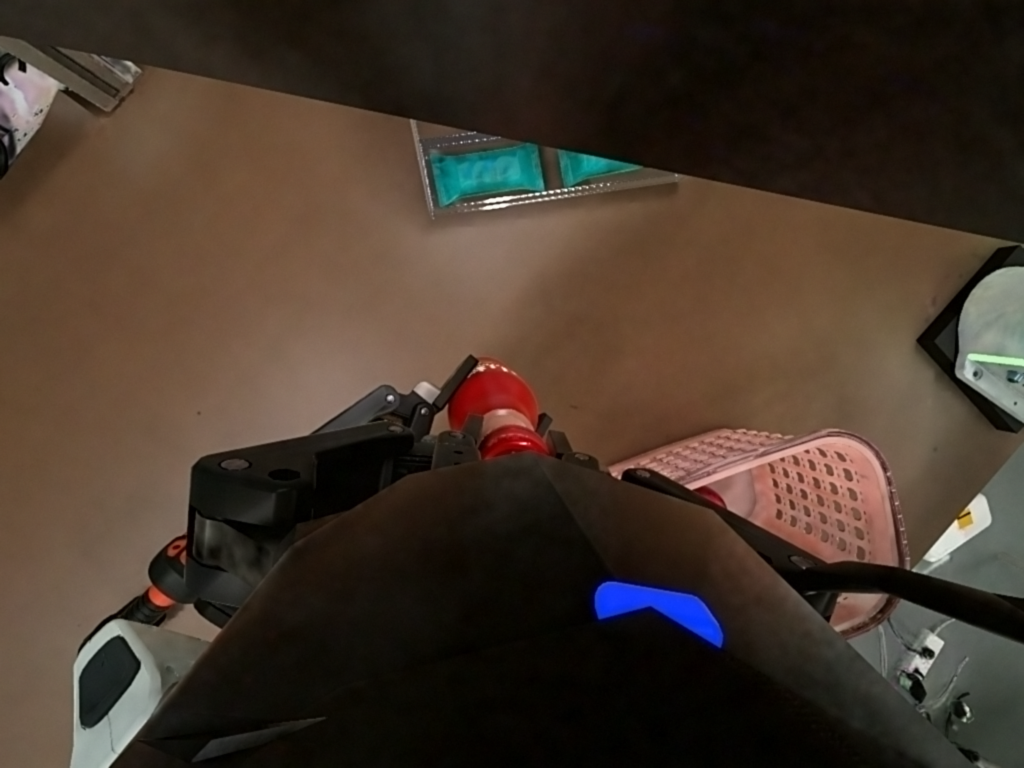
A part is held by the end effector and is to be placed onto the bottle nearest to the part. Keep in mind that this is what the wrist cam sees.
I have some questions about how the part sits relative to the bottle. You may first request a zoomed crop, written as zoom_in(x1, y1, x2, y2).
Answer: zoom_in(430, 400, 560, 530)
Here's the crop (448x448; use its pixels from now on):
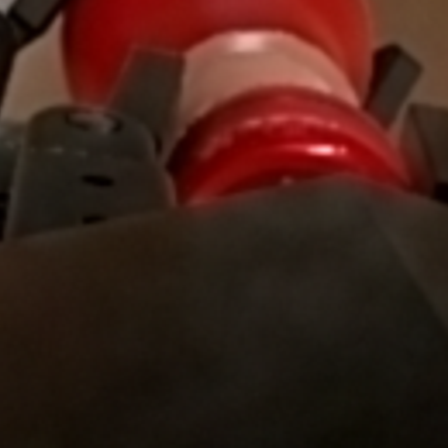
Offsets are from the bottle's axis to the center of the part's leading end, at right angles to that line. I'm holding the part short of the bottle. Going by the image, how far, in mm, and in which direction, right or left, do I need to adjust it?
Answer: 0.7 mm, left
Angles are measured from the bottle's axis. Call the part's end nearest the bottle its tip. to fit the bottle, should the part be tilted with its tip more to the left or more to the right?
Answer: left
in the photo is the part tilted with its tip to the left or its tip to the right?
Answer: right
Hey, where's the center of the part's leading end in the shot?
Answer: (284, 206)
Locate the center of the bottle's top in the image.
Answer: (268, 180)
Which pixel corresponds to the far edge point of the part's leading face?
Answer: (324, 320)
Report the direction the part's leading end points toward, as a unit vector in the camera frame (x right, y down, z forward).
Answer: [-0.02, -0.14, 0.99]
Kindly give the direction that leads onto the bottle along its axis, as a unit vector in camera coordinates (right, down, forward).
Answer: [-0.11, -0.13, 0.98]
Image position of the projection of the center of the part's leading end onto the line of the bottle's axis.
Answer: (276, 203)
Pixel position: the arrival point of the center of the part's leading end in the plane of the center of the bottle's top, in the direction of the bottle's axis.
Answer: (275, 183)
